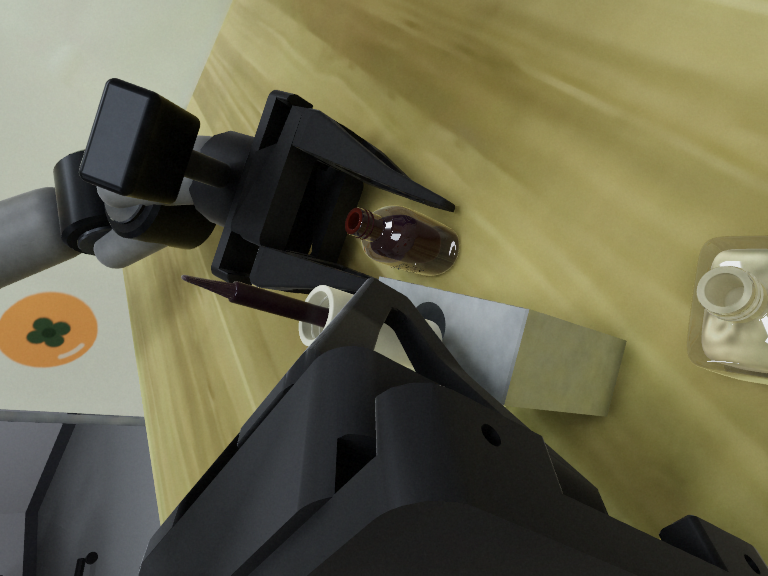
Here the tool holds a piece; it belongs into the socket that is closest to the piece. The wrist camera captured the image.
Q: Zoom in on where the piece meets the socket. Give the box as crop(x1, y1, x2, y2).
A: crop(250, 170, 530, 450)
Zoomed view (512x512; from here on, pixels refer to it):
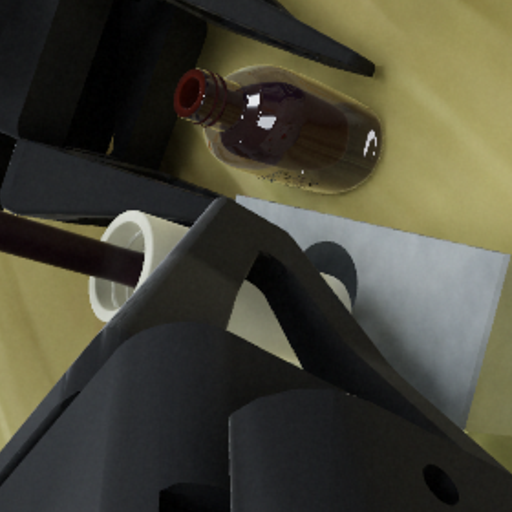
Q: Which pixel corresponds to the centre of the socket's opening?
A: (319, 290)
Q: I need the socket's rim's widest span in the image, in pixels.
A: 100
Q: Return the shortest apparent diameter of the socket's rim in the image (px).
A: 70
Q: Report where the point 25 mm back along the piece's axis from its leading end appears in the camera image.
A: (203, 288)
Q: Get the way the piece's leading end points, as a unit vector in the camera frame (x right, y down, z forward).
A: [0.77, 0.26, 0.58]
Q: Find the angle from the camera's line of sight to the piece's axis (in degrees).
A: 48
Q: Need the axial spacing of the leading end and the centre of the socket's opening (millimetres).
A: 2
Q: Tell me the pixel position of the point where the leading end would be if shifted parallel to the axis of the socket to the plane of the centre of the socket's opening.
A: (325, 321)
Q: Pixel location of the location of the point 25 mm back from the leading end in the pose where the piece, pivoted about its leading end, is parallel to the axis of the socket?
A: (207, 298)
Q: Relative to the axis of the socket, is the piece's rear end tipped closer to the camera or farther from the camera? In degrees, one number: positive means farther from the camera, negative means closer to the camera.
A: 4
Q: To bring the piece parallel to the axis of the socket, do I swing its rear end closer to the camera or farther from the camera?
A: closer
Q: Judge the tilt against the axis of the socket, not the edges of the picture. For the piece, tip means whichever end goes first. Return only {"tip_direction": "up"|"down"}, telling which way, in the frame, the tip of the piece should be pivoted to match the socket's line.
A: {"tip_direction": "up"}
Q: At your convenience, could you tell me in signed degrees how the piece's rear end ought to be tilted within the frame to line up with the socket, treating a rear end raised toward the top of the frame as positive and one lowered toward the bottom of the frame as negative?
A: -3°
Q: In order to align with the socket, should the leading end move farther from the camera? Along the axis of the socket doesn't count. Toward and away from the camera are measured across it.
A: yes
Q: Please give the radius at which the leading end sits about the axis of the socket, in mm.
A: 6
